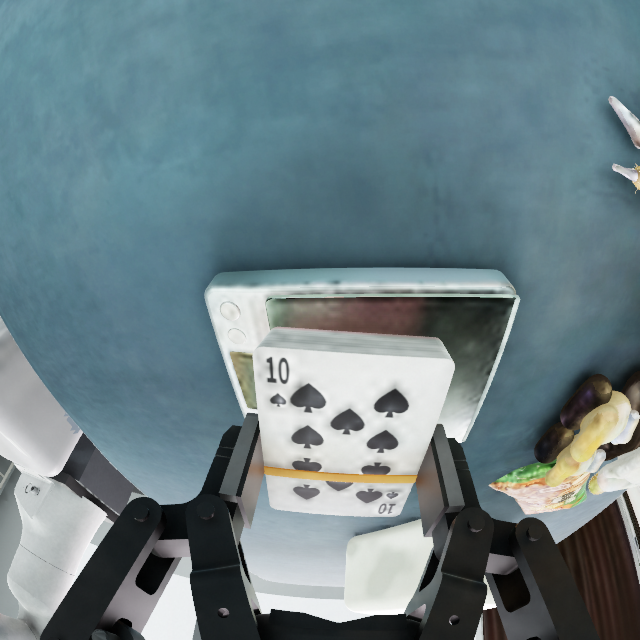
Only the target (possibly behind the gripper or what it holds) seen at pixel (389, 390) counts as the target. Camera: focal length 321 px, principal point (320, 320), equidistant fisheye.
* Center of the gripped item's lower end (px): (346, 428)
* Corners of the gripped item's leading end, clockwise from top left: (266, 325), (446, 337), (398, 490), (277, 482)
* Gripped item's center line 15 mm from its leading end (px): (345, 457)
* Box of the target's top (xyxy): [263, 298, 520, 445]
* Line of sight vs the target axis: 48.5°
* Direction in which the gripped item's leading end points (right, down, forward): [0.08, -0.44, 0.89]
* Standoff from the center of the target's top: 2.39 cm
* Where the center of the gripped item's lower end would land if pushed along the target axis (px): (347, 383)
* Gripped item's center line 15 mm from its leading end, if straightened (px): (345, 461)
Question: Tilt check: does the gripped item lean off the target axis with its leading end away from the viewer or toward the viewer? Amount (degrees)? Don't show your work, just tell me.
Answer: Away, 9.3°
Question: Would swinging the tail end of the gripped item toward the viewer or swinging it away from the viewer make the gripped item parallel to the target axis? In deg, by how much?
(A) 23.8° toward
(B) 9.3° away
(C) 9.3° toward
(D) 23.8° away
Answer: B
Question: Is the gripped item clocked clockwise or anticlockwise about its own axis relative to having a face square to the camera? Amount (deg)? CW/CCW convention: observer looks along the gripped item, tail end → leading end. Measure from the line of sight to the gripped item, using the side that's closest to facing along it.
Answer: Clockwise, 4.4°
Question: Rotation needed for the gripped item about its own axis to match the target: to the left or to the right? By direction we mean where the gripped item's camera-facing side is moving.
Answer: Left
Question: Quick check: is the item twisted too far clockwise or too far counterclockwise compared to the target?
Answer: clockwise
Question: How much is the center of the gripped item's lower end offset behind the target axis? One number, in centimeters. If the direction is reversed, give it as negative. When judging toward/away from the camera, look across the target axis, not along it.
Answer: -0.57
